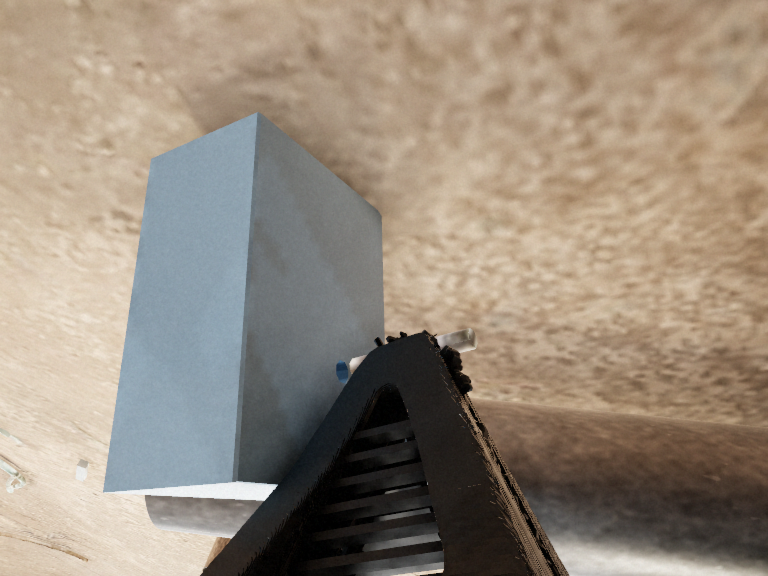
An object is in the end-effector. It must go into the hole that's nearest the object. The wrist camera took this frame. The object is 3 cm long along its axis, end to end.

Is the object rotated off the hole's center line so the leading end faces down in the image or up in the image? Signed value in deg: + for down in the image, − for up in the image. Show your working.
Leading end at [353, 368]
20 mm back along its center line: [432, 348]
If it were straight, that would be at [432, 355]
The difference has a component of 6.3 px up in the image
At about 4.65 px/mm, that's 6.3 / 4.65 = 1.4 mm
Its tail end leans asin(1.4 / 20) = 4° that way, so its leading end points down in the image
So: 4
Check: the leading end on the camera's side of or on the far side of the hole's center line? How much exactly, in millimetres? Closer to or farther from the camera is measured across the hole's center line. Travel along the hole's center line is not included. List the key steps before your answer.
Leading end at [353, 368], hole at [342, 371]
Gap along the axis ≈ 3.3 mm
Pushed straight in, it lands at [341, 370]
Its miss has a component of 0.2 px towards the camera
Scale that way ≈ 2.3 px/mm
Offset = 0.2 / 2.3 = 0.1 mm
So: 0.1 mm to the camera's side
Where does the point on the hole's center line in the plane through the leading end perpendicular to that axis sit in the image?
[354, 369]
